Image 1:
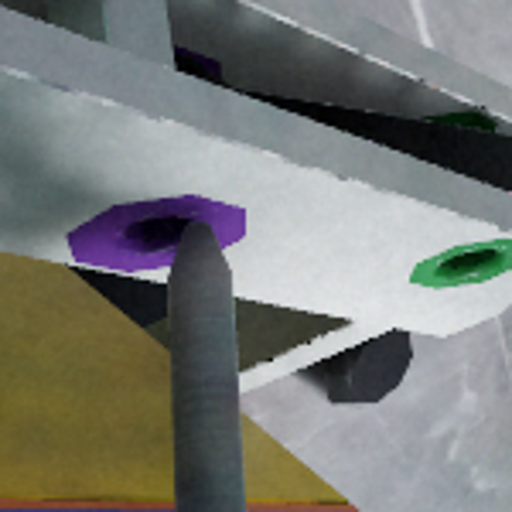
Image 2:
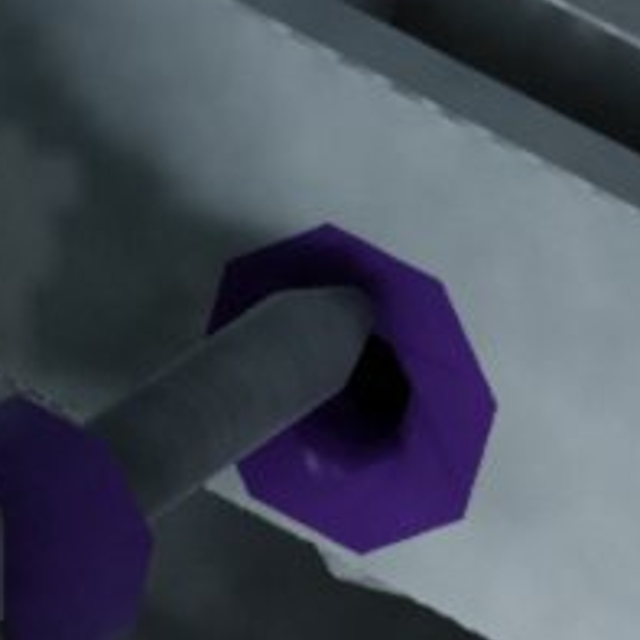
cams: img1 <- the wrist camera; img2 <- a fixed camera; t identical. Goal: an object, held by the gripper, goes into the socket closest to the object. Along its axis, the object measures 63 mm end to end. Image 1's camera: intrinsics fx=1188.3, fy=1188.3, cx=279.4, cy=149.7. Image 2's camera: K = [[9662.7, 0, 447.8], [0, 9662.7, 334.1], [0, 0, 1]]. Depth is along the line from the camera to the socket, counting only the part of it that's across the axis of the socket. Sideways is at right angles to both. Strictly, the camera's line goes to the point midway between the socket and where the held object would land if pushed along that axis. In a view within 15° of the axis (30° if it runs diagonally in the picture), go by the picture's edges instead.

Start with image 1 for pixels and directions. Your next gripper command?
Swing the object's rear end 6 degrees to the right and 2 degrees nearer to the camera, pivoting on its leading end. Move the object 3.8 mm to the left and 3.9 mm further from the camera. Then push it straight in.
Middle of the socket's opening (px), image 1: (158, 235)
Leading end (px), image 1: (197, 224)
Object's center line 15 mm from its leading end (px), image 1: (204, 383)
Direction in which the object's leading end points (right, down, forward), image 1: [-0.07, -0.91, 0.41]
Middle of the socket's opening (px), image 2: (344, 389)
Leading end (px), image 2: (357, 307)
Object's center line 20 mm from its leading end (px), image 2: (137, 457)
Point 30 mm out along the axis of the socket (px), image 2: (41, 581)
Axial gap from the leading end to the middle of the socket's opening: 1.1 mm
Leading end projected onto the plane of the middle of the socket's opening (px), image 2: (368, 300)
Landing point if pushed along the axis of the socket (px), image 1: (196, 213)
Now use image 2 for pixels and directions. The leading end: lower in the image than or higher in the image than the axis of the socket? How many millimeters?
3.3 mm higher
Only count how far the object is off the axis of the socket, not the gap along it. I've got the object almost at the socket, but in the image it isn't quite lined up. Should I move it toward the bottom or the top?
bottom
